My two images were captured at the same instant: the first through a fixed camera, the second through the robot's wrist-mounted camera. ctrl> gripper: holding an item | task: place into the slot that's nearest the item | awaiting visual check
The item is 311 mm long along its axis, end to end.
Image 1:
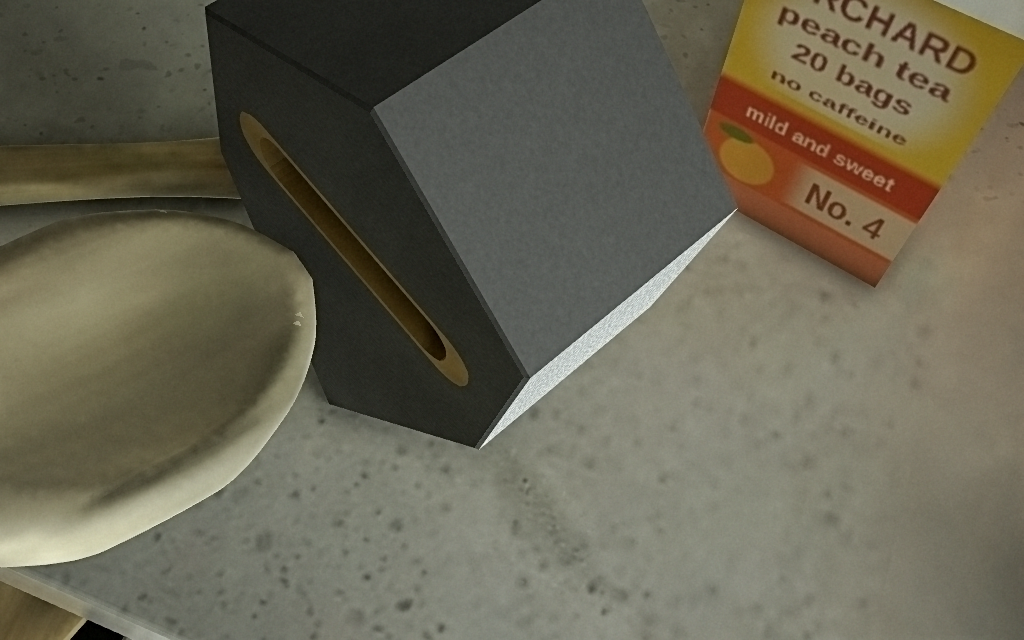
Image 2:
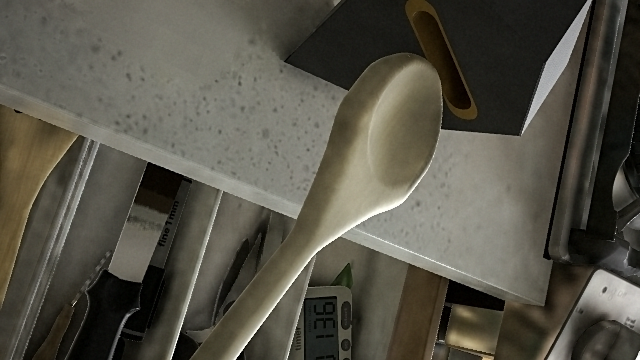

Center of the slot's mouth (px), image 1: [350, 248]
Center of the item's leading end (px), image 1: [303, 269]
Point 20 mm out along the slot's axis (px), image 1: [264, 308]
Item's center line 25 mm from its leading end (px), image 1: [179, 331]
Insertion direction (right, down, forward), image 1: [0.73, -0.57, 0.37]
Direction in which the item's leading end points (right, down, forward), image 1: [0.76, -0.45, 0.47]
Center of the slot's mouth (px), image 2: [442, 62]
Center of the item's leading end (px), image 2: [433, 74]
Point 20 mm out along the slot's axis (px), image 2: [420, 92]
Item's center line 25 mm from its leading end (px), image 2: [407, 108]
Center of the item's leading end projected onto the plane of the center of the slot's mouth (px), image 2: [444, 60]
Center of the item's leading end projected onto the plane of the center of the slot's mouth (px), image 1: [346, 239]
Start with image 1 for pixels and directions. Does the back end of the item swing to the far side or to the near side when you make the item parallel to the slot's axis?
Far side
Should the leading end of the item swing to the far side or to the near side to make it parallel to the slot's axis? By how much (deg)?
Near side, 5°
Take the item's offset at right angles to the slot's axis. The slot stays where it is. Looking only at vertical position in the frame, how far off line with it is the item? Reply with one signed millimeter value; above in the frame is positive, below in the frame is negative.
+1.9 mm
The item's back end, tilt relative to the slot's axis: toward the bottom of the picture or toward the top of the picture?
Up
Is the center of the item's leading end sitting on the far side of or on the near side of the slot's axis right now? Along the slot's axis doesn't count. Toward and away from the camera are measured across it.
Near side
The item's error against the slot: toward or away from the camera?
Toward
